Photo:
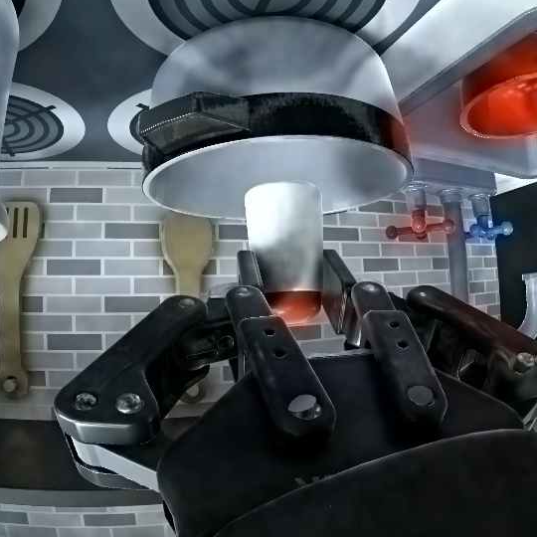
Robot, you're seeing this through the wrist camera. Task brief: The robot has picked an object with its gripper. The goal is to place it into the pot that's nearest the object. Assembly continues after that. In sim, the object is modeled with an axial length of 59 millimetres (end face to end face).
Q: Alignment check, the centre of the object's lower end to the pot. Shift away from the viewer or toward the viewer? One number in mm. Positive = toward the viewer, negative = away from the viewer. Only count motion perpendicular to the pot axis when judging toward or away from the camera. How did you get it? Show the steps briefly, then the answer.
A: Leading end at [282, 192], pot at [278, 191]
Gap along the axis ≈ 2.2 mm
Pushed straight in, it lands at [282, 187]
Its miss has a component of 3.2 px toward the viewer
Scale that way ≈ 0.61 px/mm
Offset = 3.2 / 0.61 = 5.2 mm
So: -5.2
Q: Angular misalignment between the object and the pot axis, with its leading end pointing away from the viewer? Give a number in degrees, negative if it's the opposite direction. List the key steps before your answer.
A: If it were straight, the object would be seen about 74° from end-on
It's seen about 70° from end-on
Its back end leans 74 - 70 = 4° toward the viewer, so its leading end points away from the viewer
So: 4
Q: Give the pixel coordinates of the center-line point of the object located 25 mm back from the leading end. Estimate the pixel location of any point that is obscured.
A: [286, 247]
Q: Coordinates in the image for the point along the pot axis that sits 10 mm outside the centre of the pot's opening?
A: [279, 212]
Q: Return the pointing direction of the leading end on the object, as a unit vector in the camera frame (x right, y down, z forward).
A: [-0.02, -0.98, 0.21]
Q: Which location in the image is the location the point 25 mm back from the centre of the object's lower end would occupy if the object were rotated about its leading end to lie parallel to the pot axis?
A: [286, 247]
